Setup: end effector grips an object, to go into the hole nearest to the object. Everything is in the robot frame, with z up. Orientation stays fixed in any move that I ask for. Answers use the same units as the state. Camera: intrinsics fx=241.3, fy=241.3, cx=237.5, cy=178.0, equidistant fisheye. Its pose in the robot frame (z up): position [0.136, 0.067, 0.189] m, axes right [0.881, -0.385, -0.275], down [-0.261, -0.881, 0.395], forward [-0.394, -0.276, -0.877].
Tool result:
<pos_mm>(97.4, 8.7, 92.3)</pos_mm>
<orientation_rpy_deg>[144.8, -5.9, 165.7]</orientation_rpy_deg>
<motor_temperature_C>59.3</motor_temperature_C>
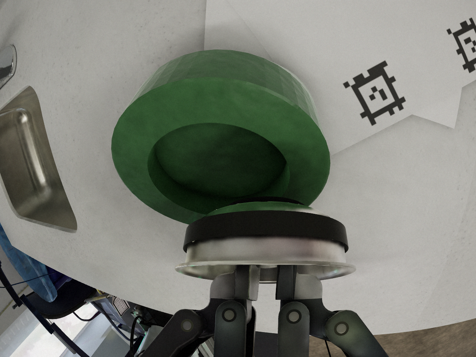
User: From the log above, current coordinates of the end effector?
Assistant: (97.4, 8.7, 92.3)
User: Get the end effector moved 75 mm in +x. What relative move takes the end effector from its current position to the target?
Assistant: (75.0, 0.0, 0.0)
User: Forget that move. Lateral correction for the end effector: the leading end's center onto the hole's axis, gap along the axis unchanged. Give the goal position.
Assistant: (75.5, 21.2, 99.3)
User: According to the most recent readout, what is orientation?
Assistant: [144.8, -5.9, 165.7]
